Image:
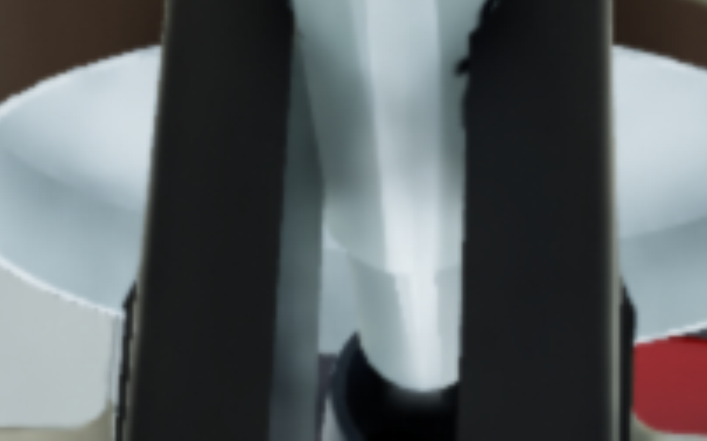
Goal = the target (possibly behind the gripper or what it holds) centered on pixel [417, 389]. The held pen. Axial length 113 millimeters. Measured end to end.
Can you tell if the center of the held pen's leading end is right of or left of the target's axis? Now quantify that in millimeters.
Left, 0.5 mm
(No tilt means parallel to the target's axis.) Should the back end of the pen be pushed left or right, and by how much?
Right, 5°
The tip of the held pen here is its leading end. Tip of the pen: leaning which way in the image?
Right
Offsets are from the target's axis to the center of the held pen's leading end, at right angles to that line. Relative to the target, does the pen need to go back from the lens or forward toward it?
Forward toward the lens, 1.6 mm.
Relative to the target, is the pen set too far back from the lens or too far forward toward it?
Too far back from the lens, 1.6 mm.
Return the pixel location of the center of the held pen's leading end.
(423, 325)
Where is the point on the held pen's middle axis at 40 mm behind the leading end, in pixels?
(404, 86)
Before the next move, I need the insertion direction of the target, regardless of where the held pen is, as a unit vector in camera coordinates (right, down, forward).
[-0.04, 0.52, 0.85]
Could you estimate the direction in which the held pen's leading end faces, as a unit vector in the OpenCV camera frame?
[0.06, 0.52, 0.85]
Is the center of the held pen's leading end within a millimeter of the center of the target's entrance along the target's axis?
No
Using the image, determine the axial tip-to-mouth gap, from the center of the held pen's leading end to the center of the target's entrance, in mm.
8.9 mm
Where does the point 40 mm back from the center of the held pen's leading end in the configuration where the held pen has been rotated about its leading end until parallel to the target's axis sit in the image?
(474, 88)
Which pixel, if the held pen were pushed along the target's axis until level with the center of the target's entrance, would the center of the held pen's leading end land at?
(415, 366)
